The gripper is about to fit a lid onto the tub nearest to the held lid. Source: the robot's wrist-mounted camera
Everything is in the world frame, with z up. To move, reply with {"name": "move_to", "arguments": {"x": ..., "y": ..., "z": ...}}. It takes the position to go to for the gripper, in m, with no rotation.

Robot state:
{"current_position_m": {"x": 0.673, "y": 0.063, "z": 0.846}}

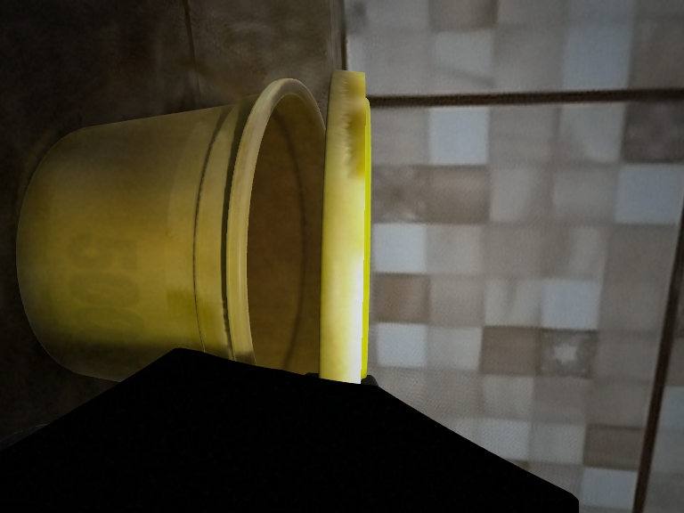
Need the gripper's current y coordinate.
0.063
